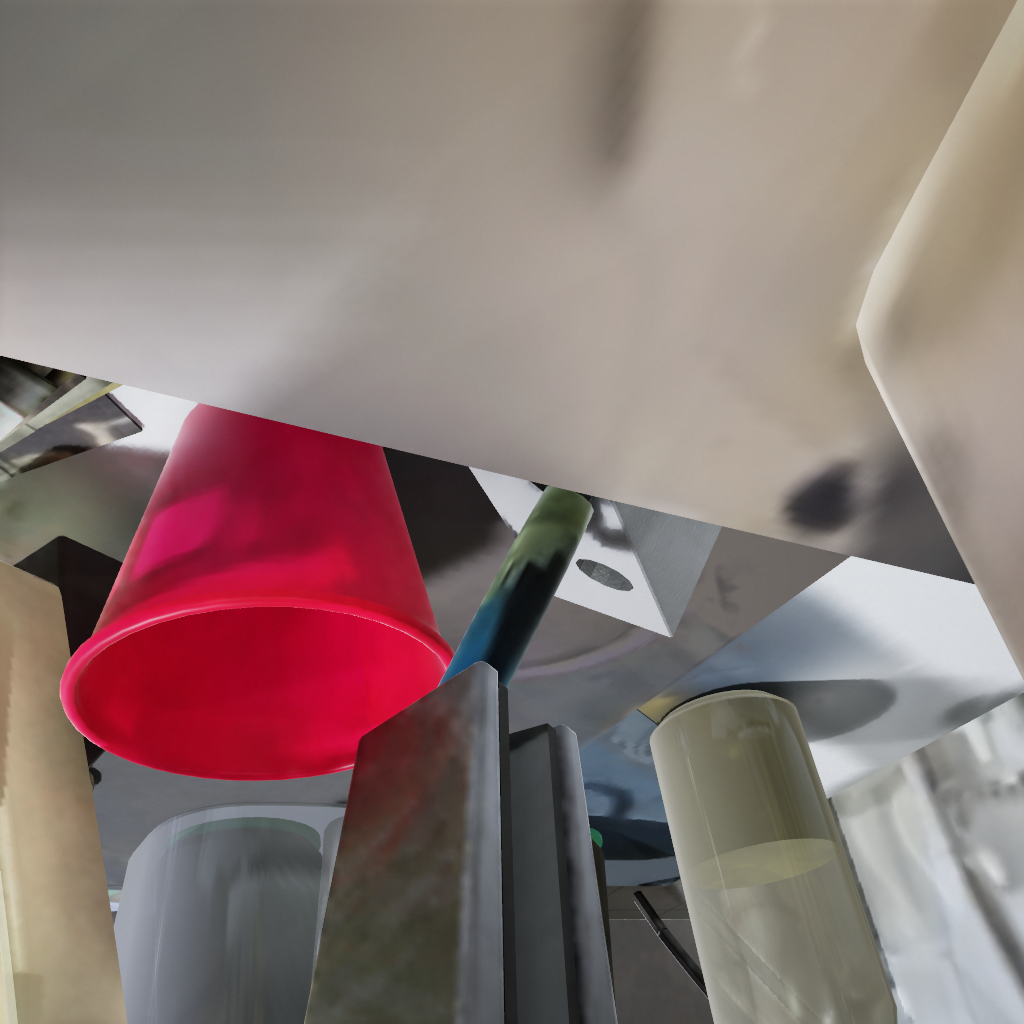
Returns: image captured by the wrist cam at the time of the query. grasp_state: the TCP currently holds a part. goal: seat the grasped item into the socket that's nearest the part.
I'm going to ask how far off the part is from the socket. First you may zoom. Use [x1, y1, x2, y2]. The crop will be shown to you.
[460, 420, 710, 670]
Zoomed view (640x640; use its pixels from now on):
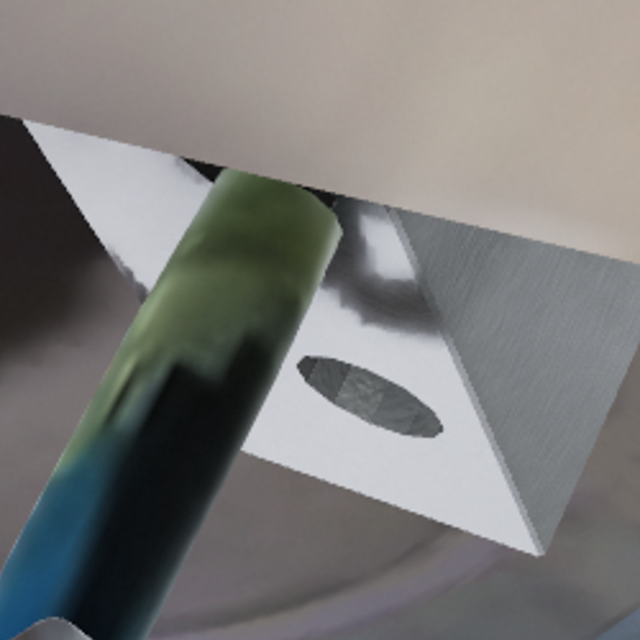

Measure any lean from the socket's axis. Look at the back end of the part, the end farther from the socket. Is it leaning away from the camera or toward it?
Toward it

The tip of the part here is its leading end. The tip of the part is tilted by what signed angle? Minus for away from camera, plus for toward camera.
-3.6°
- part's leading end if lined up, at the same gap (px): (240, 184)
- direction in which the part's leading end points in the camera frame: [0.44, -0.81, 0.39]
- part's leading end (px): (278, 206)
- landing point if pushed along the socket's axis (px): (287, 188)
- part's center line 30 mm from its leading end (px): (83, 582)
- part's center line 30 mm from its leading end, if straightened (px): (81, 588)

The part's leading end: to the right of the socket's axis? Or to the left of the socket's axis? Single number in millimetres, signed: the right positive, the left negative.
3.1

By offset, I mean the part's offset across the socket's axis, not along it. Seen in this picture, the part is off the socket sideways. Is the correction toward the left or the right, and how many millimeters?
Toward the left, 3.1 mm
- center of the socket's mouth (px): (249, 166)
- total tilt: 3.6°
